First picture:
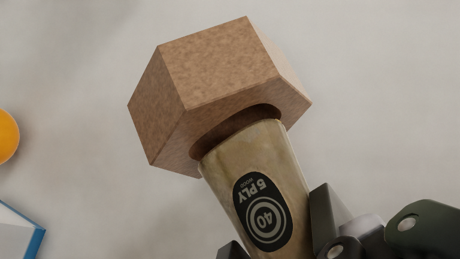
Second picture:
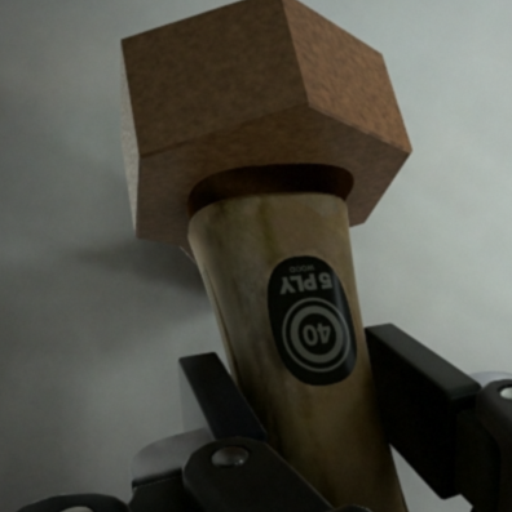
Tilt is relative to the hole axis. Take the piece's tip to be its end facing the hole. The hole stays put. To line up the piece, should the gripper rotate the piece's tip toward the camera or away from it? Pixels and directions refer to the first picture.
Rotate the tip 2° away from the camera.
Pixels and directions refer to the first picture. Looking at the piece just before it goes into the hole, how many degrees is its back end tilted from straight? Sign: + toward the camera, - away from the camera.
-2°
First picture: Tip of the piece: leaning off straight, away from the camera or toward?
Toward
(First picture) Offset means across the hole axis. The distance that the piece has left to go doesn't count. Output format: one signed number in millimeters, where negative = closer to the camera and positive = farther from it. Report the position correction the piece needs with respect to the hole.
-3
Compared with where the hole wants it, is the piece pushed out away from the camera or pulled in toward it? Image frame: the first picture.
Pushed out
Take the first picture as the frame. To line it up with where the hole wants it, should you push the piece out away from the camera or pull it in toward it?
Pull in
